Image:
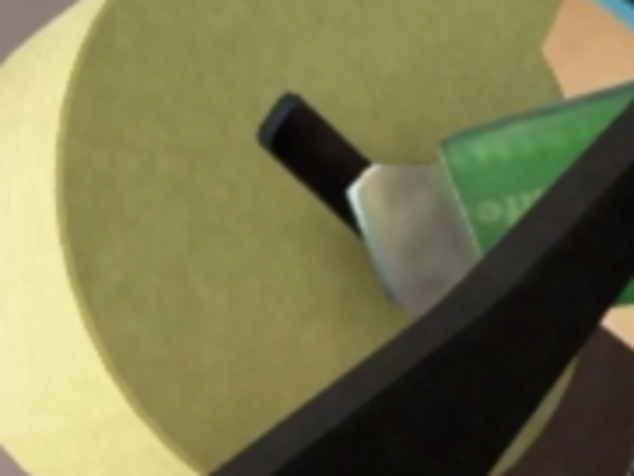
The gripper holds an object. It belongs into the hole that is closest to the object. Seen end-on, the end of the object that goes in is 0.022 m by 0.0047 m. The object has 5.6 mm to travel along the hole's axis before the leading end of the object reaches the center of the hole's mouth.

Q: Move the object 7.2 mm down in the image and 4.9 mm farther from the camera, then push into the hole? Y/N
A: No. That move goes the wrong way. Swing the object's tail end 5 degrees up in the image and 7 degrees closer to the camera, pivoting on its leading end. Roll it 22 degrees counterclockwise, as seen from its tail end. Move the object 7.2 mm up in the image and 4.9 mm farther from the camera. Then guide it straight in.
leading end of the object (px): (366, 250)
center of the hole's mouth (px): (354, 189)
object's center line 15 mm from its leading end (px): (456, 234)
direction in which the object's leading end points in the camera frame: [-0.66, 0.28, 0.70]
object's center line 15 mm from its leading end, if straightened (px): (440, 227)
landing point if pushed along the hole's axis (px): (341, 258)
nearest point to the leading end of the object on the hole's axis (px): (379, 180)
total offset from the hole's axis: 8.6 mm
